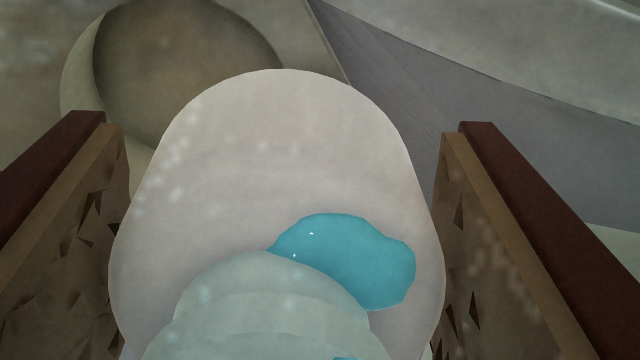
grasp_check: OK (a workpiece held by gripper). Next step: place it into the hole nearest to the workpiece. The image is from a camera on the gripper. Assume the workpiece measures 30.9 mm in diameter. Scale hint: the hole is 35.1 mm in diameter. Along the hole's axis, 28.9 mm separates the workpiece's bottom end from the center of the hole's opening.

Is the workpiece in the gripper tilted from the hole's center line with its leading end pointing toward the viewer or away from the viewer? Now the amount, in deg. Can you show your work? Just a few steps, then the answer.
Leading end at (283, 196)
20 mm back along its center line: (278, 294)
If it were straight, that would be at (293, 292)
The difference has a component of 2.9 px away from the viewer
At about 9.3 px/mm, that's 2.9 / 9.3 = 0.3 mm
Its tail end leans asin(0.3 / 20) = 1° that way, so its leading end points toward the viewer
Final answer: 1° toward
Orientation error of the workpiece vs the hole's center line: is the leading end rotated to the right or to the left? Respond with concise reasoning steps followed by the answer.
Leading end at (283, 196)
20 mm back along its center line: (278, 294)
If it were straight, that would be at (293, 292)
The difference has a component of 14.2 px to the left
At about 10.93 px/mm, that's 14.2 / 10.93 = 1.3 mm
Its tail end leans asin(1.3 / 20) = 4° that way, so its leading end points to the right
Final answer: right
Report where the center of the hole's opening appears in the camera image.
(178, 110)
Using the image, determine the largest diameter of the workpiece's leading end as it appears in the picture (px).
263
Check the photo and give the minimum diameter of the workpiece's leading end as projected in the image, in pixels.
235
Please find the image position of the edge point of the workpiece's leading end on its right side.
(411, 211)
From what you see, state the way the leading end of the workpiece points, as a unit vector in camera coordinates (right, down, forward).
[-0.03, -0.42, 0.91]
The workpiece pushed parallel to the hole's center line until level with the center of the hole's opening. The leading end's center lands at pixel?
(274, 116)
